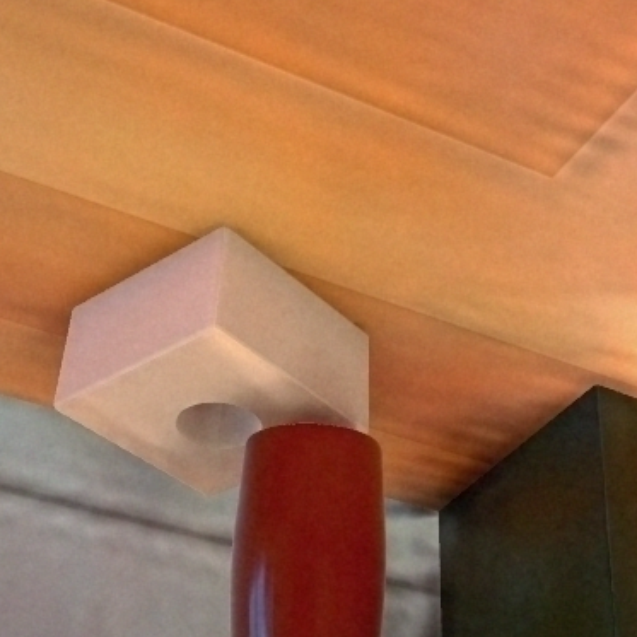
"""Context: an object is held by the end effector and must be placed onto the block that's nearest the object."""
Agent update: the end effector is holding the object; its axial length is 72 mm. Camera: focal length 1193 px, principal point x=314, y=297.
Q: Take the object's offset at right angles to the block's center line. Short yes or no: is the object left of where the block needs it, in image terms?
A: No
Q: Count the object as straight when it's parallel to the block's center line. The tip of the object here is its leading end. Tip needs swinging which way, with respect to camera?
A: Away from the camera.
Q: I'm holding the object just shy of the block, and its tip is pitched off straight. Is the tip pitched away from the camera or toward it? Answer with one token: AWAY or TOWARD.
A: TOWARD
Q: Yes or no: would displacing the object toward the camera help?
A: No
